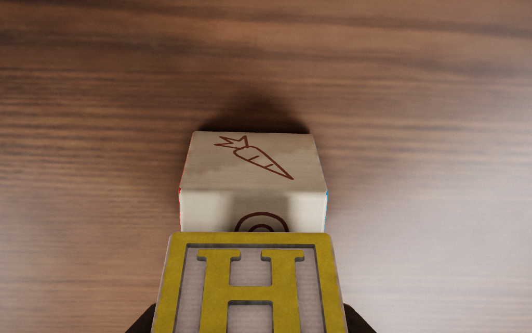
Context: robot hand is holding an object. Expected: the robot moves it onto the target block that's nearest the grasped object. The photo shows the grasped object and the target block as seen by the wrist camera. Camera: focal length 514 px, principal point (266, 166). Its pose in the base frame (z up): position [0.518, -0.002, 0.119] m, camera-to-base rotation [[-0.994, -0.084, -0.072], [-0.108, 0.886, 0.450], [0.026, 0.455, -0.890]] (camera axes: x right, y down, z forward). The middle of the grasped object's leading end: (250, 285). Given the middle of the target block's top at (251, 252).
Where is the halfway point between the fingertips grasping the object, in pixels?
(250, 332)
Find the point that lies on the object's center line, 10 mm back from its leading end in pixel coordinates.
(250, 327)
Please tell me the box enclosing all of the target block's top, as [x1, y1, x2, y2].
[176, 188, 330, 307]
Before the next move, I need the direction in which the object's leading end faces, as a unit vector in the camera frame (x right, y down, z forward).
[-0.02, -0.58, 0.81]
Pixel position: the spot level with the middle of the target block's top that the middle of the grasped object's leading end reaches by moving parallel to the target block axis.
(250, 263)
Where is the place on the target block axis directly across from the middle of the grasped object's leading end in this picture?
(252, 274)
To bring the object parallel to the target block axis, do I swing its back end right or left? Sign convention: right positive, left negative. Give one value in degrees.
1
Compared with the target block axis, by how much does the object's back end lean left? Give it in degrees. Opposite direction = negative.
1
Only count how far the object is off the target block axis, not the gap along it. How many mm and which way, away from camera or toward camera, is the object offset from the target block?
2.9 mm away from the camera.
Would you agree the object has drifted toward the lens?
No
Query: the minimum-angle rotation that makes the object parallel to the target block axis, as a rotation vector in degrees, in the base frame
[9, 0, 0]
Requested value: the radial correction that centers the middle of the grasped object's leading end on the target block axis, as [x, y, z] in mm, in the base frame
[0.0, -2.9, 0.0]
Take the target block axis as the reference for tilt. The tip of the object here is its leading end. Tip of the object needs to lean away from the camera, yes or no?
Yes
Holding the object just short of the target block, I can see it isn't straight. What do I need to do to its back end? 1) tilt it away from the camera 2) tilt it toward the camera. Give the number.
2
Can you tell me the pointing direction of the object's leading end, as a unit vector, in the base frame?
[0.01, -0.15, -0.99]
